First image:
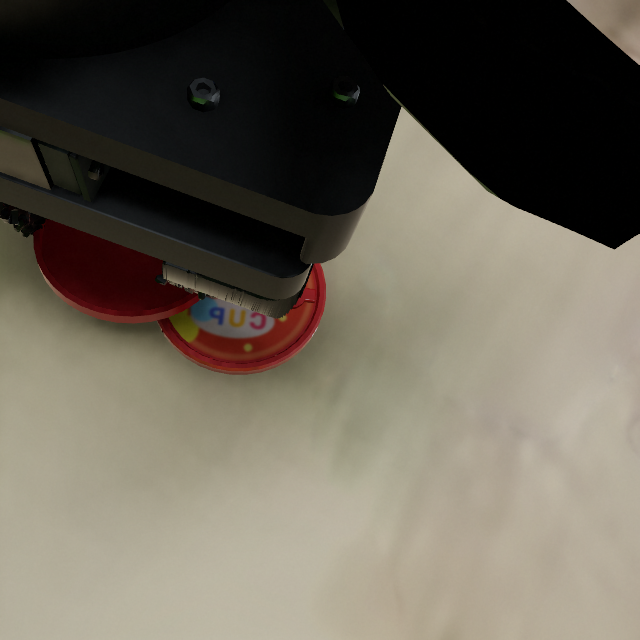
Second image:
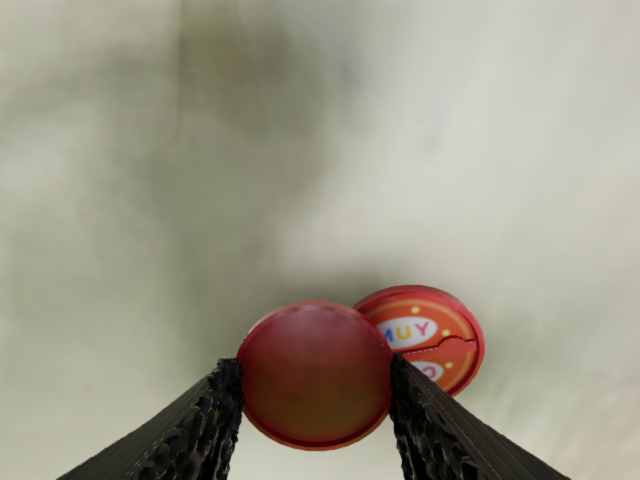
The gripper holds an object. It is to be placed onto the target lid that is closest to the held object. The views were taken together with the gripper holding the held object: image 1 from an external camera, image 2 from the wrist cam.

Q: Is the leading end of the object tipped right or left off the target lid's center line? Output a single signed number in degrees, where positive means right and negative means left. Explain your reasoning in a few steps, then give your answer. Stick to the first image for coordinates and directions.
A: Leading end at [134, 244]
10 mm back along its center line: [132, 222]
If it were straight, that would be at [129, 226]
The difference has a component of 3.5 px right
At about 3.97 px/mm, that's 3.5 / 3.97 = 0.9 mm
Its tail end leans asin(0.9 / 10) = 5° that way, so its leading end points left
=> -5

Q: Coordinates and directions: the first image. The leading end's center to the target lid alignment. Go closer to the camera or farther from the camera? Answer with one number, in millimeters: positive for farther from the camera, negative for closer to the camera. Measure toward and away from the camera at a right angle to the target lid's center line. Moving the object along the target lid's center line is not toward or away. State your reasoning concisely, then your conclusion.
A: The first image: leading end at [134, 244], target lid at [240, 286]
The second image: leading end at [315, 373], target lid at [408, 357]
Let g be the gap along the axis, d the offset away from the first image's camera, and s the offset to the right in the first image
s ≈ -27.1 mm
In the first image it looks 10.2 mm out along the axis: 0.39 g + 0.9 d + 0.18 s = 10.2
In the second image it looks -2.4 mm out along the axis: 0.69 g - 0.71 d - 0.12 s = -2.4
Solving: g = 6.3 mm, d = 14.0 mm
=> -14.0

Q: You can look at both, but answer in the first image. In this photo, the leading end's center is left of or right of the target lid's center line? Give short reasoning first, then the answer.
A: Leading end at [134, 244], target lid at [240, 286]
Gap along the axis ≈ 6.2 mm
Pushed straight on, it lands at [137, 253]
Its miss has a component of 96.8 px left
Scale that way ≈ 3.57 px/mm
Offset = 96.8 / 3.57 = 27.1 mm
=> left

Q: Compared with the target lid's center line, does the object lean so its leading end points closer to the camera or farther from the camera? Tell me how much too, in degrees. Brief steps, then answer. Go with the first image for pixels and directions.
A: If it were straight, the object would be seen about 28° from end-on
It's seen about 35° from end-on
Its tail end leans 35 - 28 = 7° farther from the camera, so its leading end points closer to the camera
=> 7° closer

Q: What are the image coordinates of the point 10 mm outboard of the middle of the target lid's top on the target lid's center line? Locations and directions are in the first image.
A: [240, 271]

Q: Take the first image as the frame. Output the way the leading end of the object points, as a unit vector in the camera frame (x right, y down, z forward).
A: [-0.19, 0.47, 0.86]

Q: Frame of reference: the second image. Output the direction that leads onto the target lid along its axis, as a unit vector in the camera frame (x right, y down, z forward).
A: [0.03, -0.35, 0.93]

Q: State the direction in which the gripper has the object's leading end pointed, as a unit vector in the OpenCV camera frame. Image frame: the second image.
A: [0.02, -0.20, 0.98]

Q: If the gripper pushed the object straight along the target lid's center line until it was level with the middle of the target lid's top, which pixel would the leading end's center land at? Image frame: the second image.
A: [316, 358]

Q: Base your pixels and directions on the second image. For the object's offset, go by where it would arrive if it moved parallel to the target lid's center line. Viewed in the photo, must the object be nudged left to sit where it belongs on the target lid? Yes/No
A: No
